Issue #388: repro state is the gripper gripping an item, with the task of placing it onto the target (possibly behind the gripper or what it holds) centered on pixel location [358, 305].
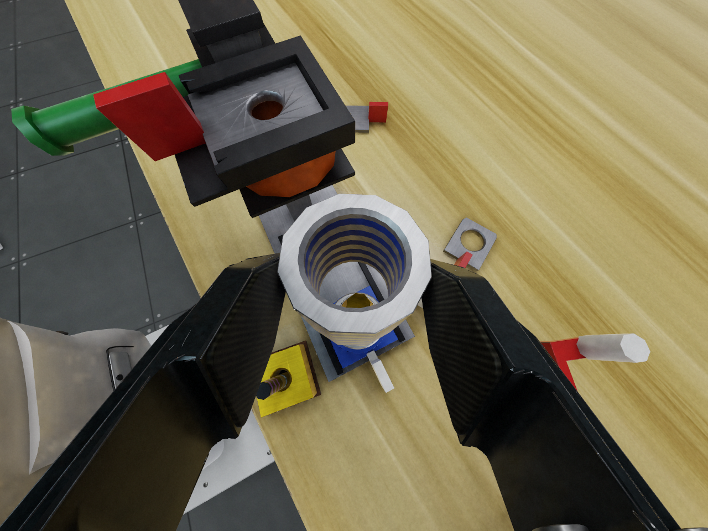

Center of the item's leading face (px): [353, 294]
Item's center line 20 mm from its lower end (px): [354, 280]
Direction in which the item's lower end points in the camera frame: [-0.01, 0.38, 0.93]
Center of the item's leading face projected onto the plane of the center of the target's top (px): [353, 296]
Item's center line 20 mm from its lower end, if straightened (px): [353, 284]

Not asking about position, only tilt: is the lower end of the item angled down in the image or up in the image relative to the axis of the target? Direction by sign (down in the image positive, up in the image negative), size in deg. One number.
+4

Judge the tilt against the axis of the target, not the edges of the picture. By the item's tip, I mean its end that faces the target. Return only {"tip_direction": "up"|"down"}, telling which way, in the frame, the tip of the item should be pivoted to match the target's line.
{"tip_direction": "up"}

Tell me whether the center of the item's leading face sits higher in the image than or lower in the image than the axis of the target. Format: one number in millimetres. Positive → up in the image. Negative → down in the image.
+4.2

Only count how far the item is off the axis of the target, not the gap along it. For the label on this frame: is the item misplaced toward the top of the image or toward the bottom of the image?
Top

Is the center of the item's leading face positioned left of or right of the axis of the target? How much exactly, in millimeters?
2.3 mm left

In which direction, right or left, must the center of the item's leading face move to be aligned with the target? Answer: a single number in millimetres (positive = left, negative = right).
-2.3
